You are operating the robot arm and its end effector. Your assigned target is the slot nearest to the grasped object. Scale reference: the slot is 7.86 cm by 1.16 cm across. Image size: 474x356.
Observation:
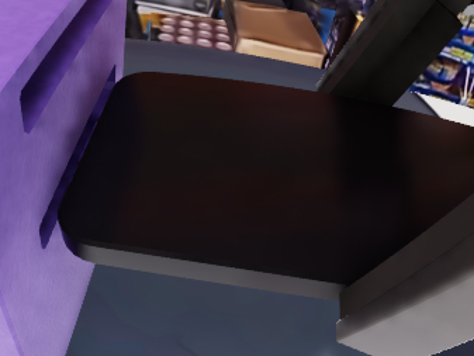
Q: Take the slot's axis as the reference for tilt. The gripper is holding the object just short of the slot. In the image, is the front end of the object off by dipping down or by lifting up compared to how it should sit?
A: down

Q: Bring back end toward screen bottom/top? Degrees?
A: Toward screen bottom, 5°

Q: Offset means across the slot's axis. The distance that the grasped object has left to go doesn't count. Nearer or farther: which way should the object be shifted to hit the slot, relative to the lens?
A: Farther

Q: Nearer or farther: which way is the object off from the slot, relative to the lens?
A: Nearer

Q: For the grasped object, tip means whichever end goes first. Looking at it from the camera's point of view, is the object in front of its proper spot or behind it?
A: front

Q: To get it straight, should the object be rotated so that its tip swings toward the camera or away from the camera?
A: Toward the camera

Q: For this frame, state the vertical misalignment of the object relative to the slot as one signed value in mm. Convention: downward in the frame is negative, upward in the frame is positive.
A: -1.0 mm

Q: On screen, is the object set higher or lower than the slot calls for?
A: lower

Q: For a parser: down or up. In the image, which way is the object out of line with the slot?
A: down
